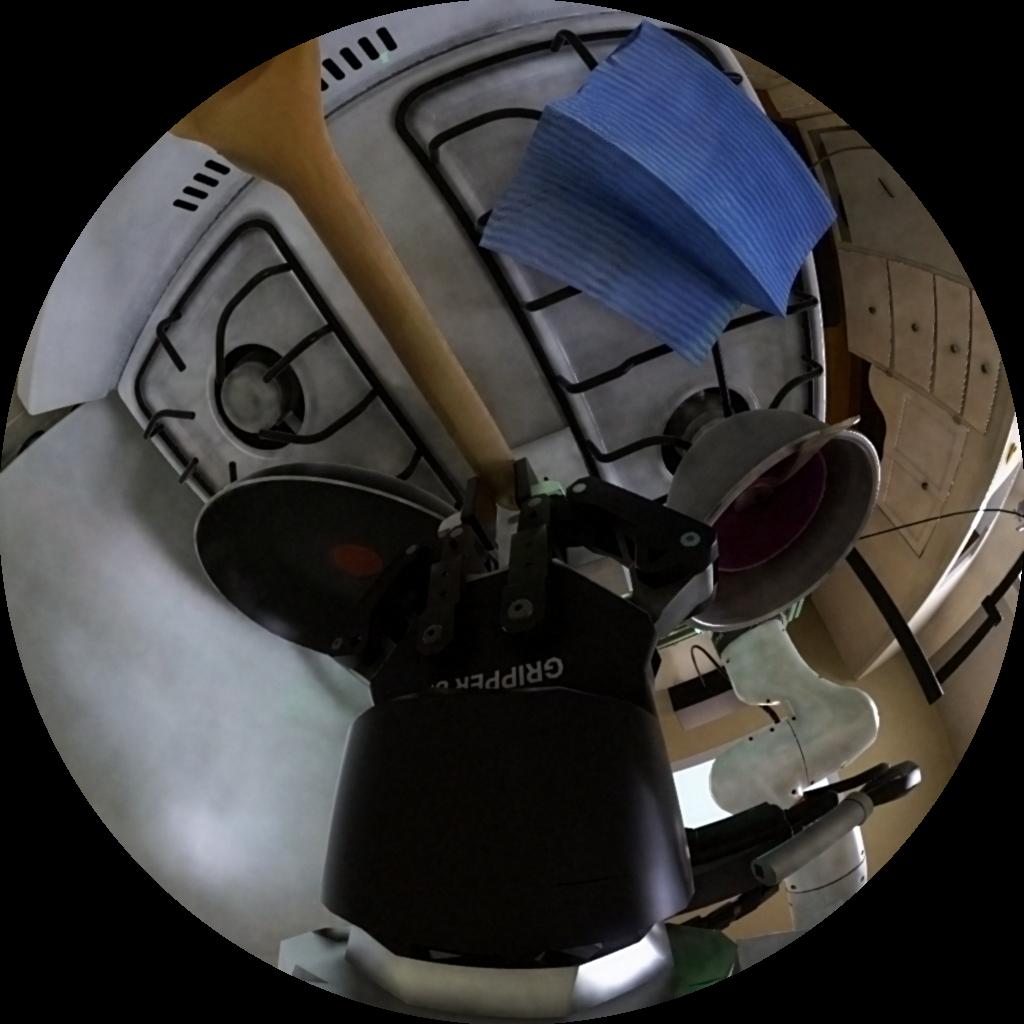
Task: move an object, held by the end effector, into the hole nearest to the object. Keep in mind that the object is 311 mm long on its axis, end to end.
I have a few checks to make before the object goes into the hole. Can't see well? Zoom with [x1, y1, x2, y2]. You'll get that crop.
[440, 380, 630, 570]
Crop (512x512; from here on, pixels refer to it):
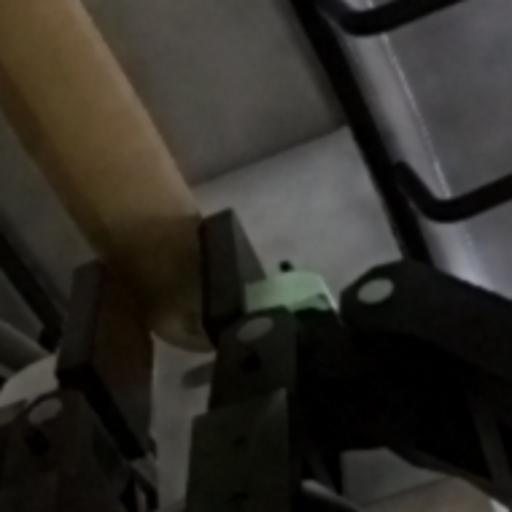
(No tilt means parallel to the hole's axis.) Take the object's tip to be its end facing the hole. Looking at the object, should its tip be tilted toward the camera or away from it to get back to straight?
toward
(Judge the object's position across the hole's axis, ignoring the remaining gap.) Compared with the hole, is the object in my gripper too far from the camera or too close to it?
It's too close to the camera.
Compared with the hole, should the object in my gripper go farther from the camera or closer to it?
It should go farther from the camera.
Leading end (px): (212,341)
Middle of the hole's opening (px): (227,365)
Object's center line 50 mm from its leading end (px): (101,165)
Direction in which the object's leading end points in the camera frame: [0.38, 0.57, 0.73]
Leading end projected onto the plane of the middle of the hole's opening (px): (228,371)
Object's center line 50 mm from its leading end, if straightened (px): (101,137)
